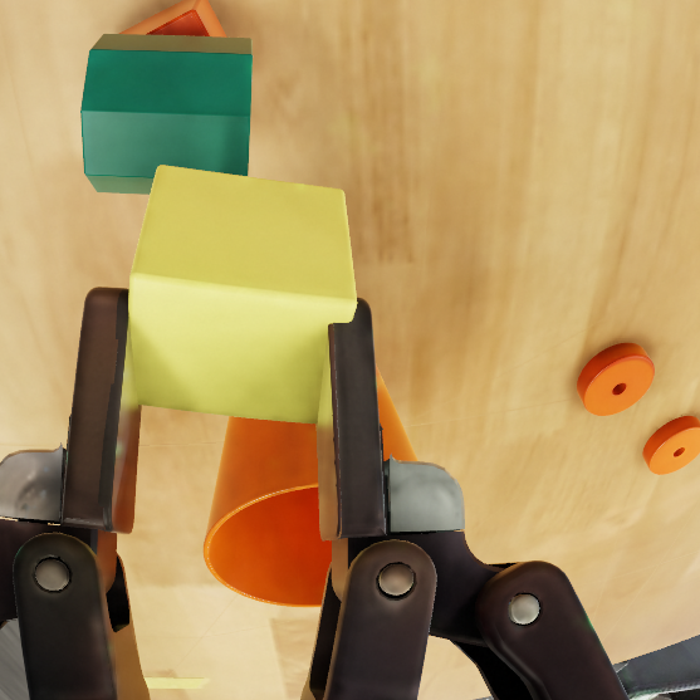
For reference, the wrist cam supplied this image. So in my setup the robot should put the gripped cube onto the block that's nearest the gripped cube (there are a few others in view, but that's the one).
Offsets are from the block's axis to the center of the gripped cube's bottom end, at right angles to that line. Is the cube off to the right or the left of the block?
It's off to the right.
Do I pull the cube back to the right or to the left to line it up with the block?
left
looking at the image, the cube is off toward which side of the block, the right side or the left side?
the right side
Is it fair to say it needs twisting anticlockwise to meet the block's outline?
Yes
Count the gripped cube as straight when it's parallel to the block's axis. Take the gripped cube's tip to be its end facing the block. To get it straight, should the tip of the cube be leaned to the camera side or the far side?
Lean it 1.8° to the far side.
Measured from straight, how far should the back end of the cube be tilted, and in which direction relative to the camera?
1.8°, toward the camera
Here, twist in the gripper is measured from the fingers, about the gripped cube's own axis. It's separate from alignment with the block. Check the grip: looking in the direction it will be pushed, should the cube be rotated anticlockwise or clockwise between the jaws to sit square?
It should be rotated anticlockwise between the jaws.
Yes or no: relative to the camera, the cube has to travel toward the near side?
Yes
